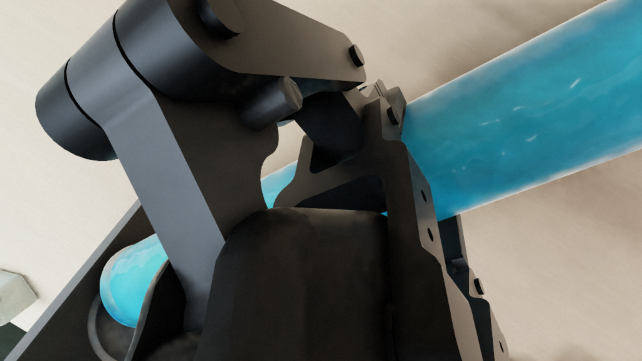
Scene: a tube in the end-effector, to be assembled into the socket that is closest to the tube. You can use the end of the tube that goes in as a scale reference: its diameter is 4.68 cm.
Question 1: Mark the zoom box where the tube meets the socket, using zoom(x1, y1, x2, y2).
zoom(10, 121, 250, 361)
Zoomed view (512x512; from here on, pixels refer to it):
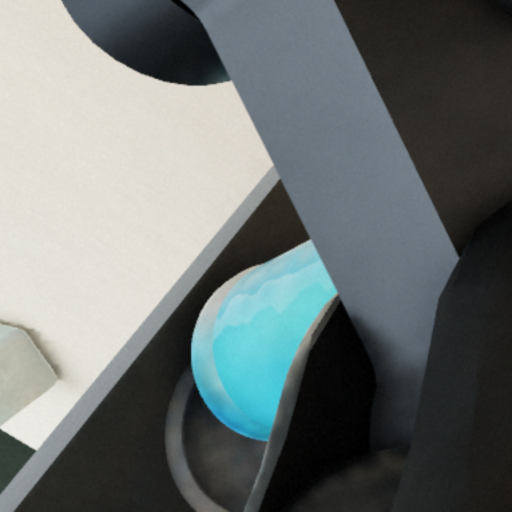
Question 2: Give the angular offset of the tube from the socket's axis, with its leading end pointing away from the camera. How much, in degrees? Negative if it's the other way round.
-7.1
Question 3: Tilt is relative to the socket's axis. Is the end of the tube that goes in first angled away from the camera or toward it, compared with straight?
toward
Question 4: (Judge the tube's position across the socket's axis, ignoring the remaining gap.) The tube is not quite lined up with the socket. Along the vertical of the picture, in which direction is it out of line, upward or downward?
Upward
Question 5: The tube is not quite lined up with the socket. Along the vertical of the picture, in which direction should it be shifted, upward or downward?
Downward
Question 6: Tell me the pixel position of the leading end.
(277, 351)
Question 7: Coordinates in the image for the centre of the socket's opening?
(282, 416)
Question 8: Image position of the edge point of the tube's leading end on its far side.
(346, 327)
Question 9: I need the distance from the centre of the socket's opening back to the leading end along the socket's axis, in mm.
4 mm
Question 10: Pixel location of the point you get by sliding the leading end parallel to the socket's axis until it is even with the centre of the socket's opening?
(269, 354)
